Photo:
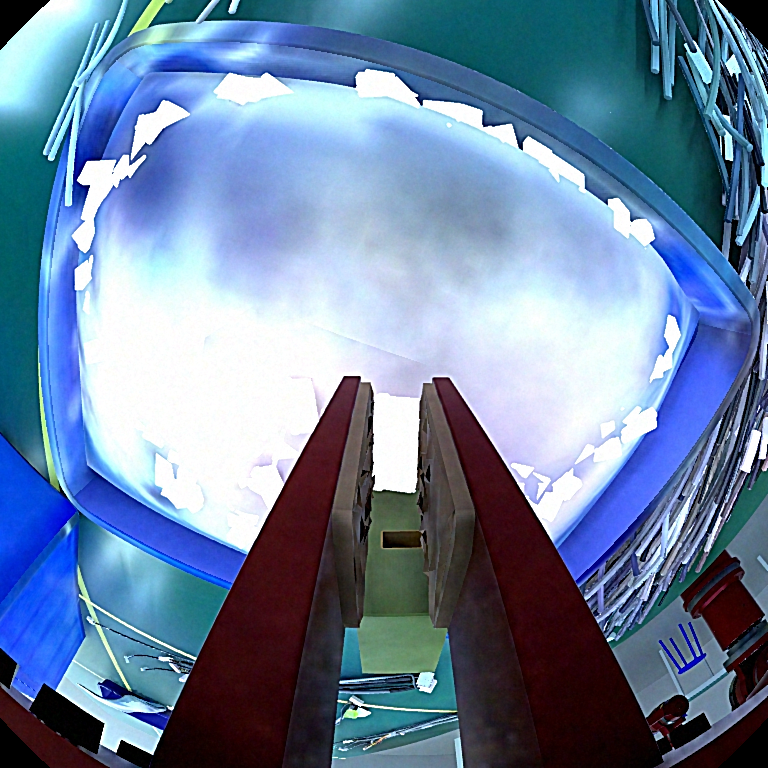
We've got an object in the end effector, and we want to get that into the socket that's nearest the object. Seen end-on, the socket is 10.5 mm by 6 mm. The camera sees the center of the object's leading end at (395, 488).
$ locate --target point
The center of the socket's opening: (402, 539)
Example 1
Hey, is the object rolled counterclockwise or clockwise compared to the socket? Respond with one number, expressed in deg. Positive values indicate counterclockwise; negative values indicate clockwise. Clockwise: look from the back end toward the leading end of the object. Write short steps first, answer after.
Across its leading end, its midline runs from (374, 485) to (416, 491)
Matched to the socket, that would run from (373, 488) to (417, 488)
So it's rolled about 17° clockwise
Answer: -17

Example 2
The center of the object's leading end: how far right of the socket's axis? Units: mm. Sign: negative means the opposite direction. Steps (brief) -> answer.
Leading end at (395, 488), socket at (402, 539)
Gap along the axis ≈ 20.0 mm
Pushed straight in, it lands at (393, 548)
Its miss has a component of 8.8 px left
Scale that way ≈ 3.92 px/mm
Offset = 8.8 / 3.92 = 2.2 mm
Answer: -2.2

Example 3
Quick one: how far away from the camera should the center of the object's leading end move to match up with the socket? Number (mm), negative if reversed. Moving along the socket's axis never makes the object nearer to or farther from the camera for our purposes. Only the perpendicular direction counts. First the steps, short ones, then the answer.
Leading end at (395, 488), socket at (402, 539)
Gap along the axis ≈ 20.0 mm
Pushed straight in, it lands at (393, 548)
Its miss has a component of 9.1 px closer to the camera
Scale that way ≈ 2.82 px/mm
Offset = 9.1 / 2.82 = 3.2 mm
Answer: 3.2

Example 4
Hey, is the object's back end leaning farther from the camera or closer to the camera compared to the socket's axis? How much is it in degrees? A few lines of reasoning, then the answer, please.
Leading end at (395, 488)
20 mm back along its center line: (397, 399)
If it were straight, that would be at (397, 406)
The difference has a component of 8.8 px farther from the camera
At about 2.16 px/mm, that's 8.8 / 2.16 = 4.1 mm
Its back end leans asin(4.1 / 20) = 12° that way, so its leading end points closer to the camera
Answer: 12° farther

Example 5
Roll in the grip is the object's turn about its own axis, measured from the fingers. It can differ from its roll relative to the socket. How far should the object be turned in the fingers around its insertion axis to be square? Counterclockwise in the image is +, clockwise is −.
16°

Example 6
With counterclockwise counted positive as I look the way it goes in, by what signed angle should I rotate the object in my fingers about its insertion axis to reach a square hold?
16°
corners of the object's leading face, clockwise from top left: (378, 480), (419, 486), (414, 496), (371, 490)
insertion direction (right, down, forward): [0.00, 0.93, 0.37]
